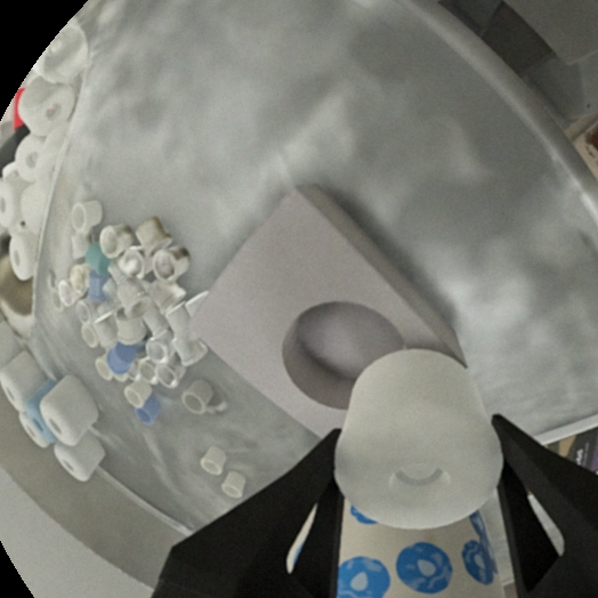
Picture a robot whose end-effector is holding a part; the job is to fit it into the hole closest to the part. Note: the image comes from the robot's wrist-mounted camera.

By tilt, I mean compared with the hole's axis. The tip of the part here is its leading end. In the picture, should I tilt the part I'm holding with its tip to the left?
Yes

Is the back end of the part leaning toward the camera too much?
Yes

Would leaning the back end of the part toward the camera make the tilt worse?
Yes

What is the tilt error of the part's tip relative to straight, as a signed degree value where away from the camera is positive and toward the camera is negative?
+8.3°

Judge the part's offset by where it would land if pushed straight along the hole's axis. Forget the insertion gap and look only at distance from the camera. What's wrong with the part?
Too far from the camera.

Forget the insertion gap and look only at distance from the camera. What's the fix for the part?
Move it toward the camera.

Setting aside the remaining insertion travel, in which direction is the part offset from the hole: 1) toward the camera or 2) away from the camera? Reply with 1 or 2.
2

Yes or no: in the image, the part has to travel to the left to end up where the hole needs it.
Yes
